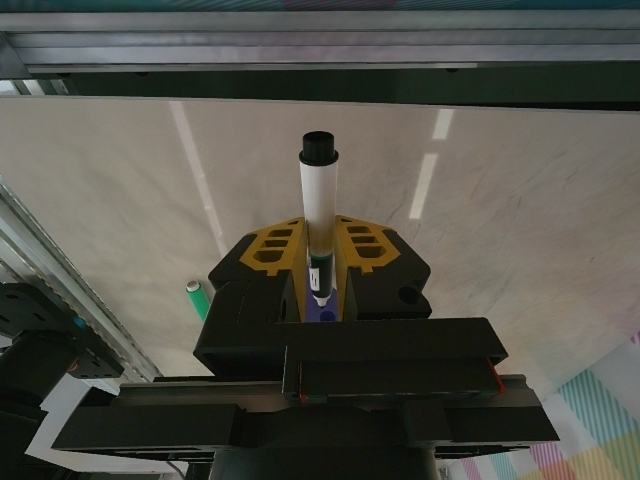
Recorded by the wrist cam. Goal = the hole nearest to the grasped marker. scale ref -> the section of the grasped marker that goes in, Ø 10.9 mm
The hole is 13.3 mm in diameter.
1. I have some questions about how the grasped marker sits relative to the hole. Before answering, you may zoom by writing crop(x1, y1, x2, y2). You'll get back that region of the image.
crop(270, 260, 370, 360)
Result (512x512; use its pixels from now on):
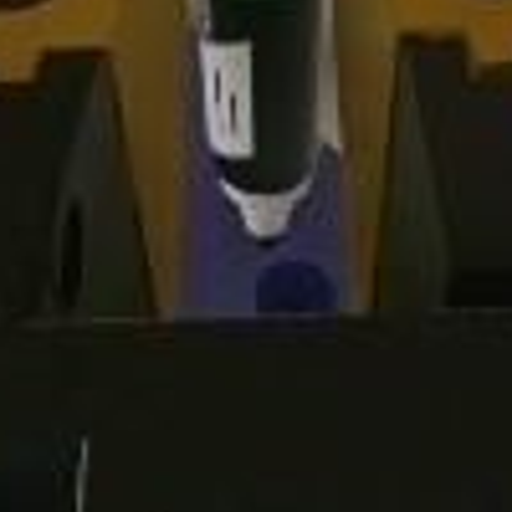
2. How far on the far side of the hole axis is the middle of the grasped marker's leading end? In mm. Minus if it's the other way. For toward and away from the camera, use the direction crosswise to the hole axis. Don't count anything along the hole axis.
3.4
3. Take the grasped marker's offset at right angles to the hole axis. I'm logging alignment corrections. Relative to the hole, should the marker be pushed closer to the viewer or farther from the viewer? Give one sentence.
It should be pushed closer to the viewer.
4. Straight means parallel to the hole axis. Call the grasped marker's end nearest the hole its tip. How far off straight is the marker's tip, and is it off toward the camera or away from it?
8°, away from the camera
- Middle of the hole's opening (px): (295,296)
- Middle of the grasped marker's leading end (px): (266,245)
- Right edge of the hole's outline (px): (337,297)
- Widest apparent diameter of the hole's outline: 84 px
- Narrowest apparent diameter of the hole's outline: 72 px
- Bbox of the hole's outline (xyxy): [253, 261, 337, 333]
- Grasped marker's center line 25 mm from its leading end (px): (264,153)
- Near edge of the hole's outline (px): (295,333)
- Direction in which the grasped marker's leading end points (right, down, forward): [0.02, 0.72, 0.69]
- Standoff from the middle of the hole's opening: 8.1 mm
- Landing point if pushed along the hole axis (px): (266,277)
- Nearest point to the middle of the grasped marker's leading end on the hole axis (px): (296,264)
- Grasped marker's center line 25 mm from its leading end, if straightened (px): (267,134)
